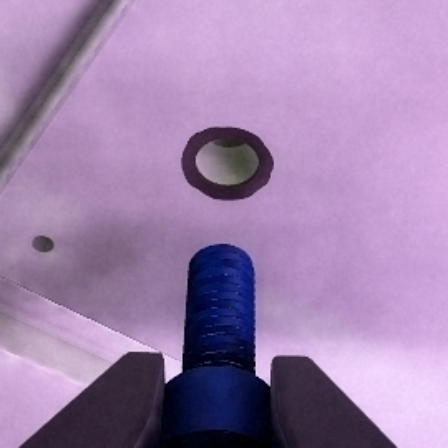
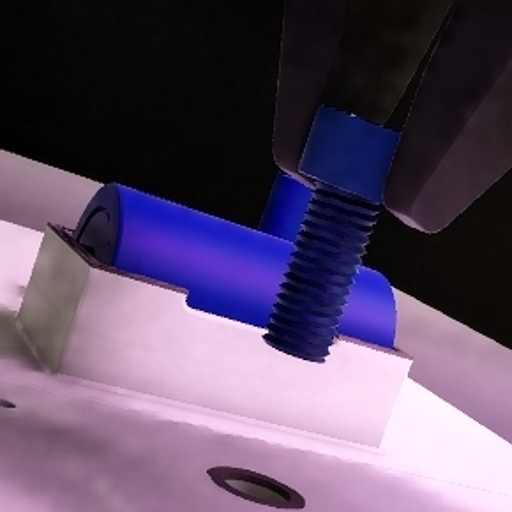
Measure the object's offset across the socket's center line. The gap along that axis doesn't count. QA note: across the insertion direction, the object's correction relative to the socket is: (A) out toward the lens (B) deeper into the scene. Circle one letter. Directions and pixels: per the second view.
B

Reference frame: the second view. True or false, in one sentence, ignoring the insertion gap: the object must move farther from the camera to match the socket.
True, it must move farther from the camera.

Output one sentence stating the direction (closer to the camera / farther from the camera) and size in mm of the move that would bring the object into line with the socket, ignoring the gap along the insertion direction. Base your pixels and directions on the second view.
Move it 2 mm farther from the camera.

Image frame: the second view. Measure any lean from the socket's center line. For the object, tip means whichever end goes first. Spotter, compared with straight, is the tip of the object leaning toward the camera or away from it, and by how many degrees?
Away from the camera, 2°

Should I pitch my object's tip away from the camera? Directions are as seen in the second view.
No.

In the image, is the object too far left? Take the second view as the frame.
Yes

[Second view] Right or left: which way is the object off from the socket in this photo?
It's off to the left.
